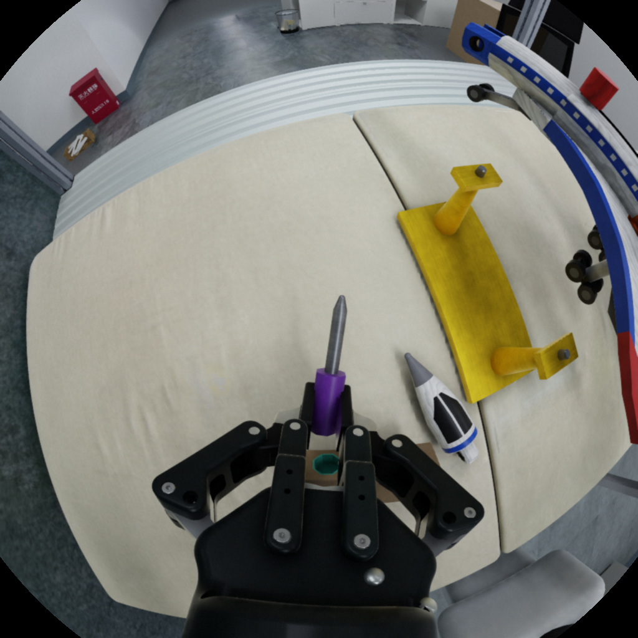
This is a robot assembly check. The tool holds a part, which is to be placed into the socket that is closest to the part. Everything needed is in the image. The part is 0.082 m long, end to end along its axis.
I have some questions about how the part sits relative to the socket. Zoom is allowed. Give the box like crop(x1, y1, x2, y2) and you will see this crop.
crop(220, 340, 400, 520)
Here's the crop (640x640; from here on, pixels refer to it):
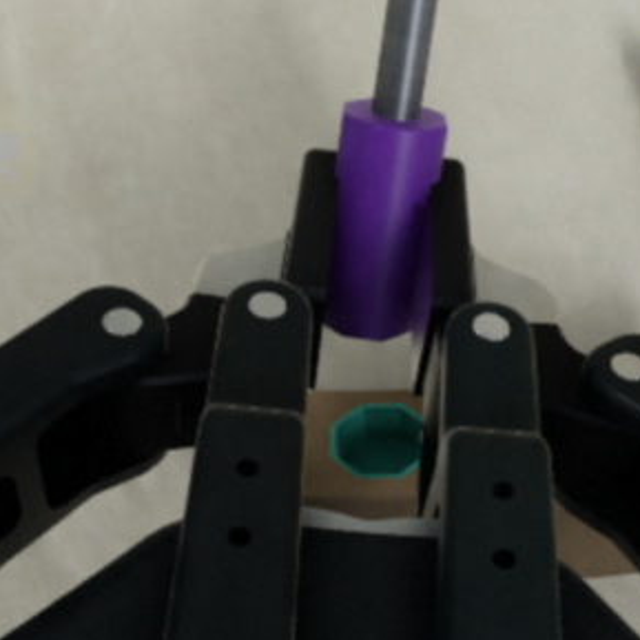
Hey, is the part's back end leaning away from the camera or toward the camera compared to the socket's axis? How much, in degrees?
14 deg away
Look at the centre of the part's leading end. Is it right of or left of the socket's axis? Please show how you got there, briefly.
Leading end at [363, 316], socket at [380, 439]
Gap along the axis ≈ 36.7 mm
Pushed straight in, it lands at [371, 449]
Its miss has a component of 10.0 px left
Scale that way ≈ 5.09 px/mm
Offset = 10.0 / 5.09 = 2.0 mm
=> Left
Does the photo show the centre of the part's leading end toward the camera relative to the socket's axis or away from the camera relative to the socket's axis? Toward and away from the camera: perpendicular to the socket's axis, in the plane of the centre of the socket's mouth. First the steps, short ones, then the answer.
Leading end at [363, 316], socket at [380, 439]
Gap along the axis ≈ 36.7 mm
Pushed straight in, it lands at [371, 449]
Its miss has a component of 9.1 px toward the camera
Scale that way ≈ 3.7 px/mm
Offset = 9.1 / 3.7 = 2.5 mm
=> Toward
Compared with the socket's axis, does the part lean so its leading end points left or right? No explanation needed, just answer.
Left
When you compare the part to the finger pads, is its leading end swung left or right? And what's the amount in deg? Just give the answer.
1 deg left
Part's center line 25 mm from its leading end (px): [384, 186]
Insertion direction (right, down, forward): [0.05, 0.94, 0.33]
